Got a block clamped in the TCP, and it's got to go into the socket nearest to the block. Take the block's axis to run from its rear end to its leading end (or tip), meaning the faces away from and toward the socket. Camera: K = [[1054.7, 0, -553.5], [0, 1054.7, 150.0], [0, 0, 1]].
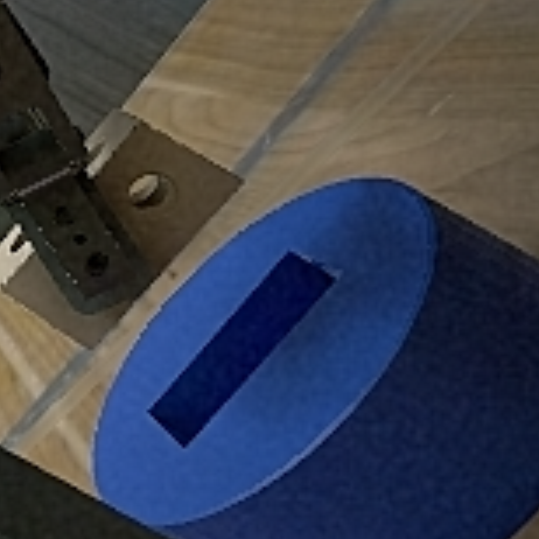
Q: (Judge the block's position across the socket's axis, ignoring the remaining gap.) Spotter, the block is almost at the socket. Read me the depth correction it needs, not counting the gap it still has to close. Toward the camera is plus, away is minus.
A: -9.9 mm
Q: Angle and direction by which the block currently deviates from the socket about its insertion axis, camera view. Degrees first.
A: 5° clockwise
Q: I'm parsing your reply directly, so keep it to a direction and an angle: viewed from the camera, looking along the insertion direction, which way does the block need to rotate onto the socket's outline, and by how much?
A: counterclockwise 5°
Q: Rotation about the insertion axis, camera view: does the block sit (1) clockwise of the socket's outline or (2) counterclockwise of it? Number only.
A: 1
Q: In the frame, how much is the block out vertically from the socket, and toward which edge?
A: 9.1 mm, toward the top edge
